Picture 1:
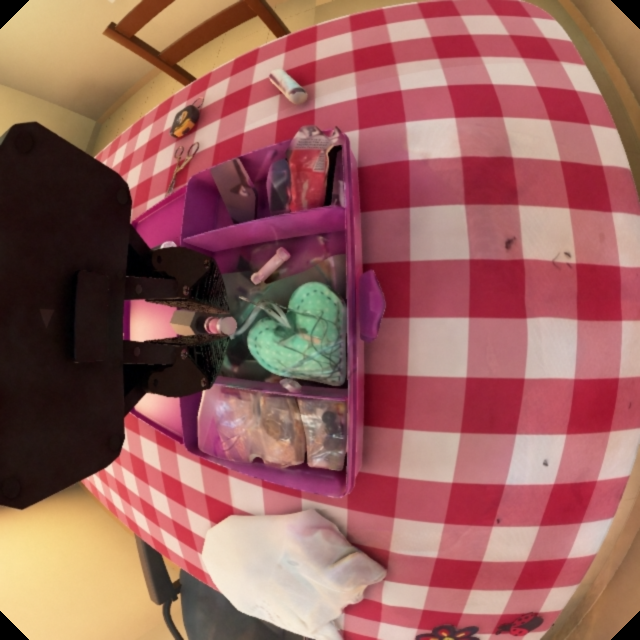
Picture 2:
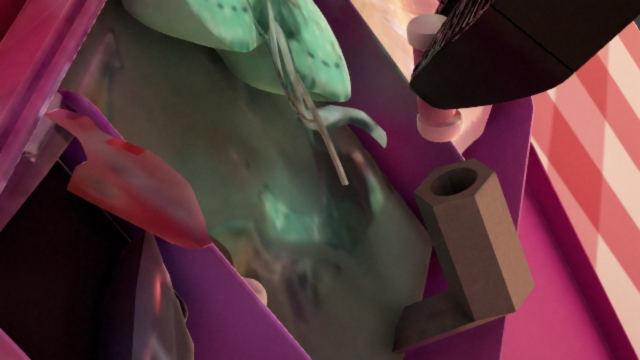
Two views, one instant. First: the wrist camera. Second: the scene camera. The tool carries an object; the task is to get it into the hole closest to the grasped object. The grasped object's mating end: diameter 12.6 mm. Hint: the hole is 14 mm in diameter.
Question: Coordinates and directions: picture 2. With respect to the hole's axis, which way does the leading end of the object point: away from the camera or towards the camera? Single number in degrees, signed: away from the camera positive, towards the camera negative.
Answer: +6
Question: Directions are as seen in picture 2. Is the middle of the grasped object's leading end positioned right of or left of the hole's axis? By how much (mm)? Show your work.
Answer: Leading end at [440, 131], hole at [453, 181]
Gap along the axis ≈ 17.1 mm
Pushed straight in, it lands at [459, 181]
Its miss has a component of 5.2 px right
Scale that way ≈ 3.57 px/mm
Offset = 5.2 / 3.57 = 1.5 mm
Answer: 1.5 mm right
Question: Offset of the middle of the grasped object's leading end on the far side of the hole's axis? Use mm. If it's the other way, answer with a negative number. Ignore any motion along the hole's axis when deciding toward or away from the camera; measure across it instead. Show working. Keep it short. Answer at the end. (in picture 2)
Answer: Picture 2: leading end at [440, 131], hole at [453, 181]
Picture 1: leading end at [212, 325], hole at [203, 324]
Let g be the gap along the axis, d the offset away from picture 2's camera, and s the offset to the right in picture 2
s ≈ 1.4 mm
In picture 2 it looks 14.3 mm out along the axis: 0.87 g + 0.49 d = 14.3
In picture 1 it looks -0.4 mm across the axis (down is positive): 0.91 d + 0.42 s = -0.4
Solving: g = 17.0 mm, d = -1.1 mm
Answer: -1.1
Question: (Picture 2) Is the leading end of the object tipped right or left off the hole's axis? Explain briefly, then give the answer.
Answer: Leading end at [440, 131]
30 mm back along its center line: [436, 35]
If it were straight, that would be at [406, 37]
The difference has a component of 28.6 px right
At about 3.77 px/mm, that's 28.6 / 3.77 = 7.6 mm
Its back end leans asin(7.6 / 30) = 15° that way, so its leading end points left
Answer: left
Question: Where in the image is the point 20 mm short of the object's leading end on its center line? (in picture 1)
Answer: [219, 326]
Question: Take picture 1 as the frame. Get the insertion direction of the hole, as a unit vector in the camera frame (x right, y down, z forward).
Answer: [-0.78, -0.05, 0.62]
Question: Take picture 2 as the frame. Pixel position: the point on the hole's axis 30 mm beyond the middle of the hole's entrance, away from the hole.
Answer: [420, 91]
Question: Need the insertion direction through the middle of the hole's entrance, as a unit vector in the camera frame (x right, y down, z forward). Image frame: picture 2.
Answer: [0.34, 0.82, 0.47]
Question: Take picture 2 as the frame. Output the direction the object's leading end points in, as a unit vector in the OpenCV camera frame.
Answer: [0.08, 0.83, 0.55]
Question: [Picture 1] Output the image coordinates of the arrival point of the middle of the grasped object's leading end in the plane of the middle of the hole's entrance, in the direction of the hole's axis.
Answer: [201, 323]
